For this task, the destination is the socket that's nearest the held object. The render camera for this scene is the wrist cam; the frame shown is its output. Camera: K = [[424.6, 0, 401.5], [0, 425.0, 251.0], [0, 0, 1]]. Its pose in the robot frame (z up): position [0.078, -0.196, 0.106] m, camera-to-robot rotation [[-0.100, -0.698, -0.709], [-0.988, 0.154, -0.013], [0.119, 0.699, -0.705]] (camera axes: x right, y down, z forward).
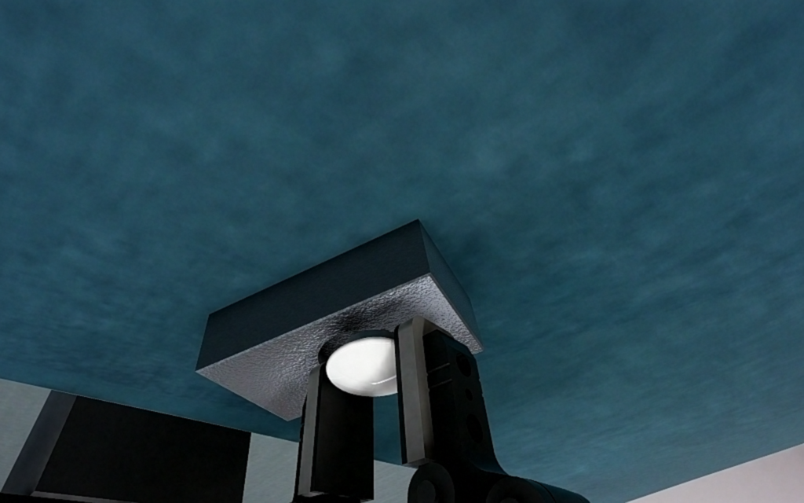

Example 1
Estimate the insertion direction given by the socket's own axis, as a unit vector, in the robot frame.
[0.00, 0.00, -1.00]
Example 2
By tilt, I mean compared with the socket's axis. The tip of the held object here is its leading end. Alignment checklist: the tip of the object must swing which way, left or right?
left
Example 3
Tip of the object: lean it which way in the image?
Left
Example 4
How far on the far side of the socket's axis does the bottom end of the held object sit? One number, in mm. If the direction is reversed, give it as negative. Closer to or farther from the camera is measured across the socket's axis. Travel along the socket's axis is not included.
-18
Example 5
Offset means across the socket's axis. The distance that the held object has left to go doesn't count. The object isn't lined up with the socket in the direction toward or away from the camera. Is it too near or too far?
Too near
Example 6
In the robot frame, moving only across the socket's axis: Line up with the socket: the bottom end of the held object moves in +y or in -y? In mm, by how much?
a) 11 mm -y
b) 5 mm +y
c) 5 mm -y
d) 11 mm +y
b
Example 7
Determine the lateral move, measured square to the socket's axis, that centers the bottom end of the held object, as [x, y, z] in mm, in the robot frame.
[-17.7, 5.3, 0.0]
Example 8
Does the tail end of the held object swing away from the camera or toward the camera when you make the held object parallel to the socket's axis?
Away
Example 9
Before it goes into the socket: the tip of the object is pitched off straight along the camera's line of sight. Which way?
Away from the lens
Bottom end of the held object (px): [374, 349]
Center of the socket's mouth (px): [365, 356]
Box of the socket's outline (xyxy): [317, 328, 411, 379]
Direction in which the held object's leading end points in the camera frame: [-0.06, -0.66, 0.75]
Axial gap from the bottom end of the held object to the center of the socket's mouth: 9 mm
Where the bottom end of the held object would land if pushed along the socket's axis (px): [372, 324]
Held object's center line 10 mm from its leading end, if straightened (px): [377, 378]
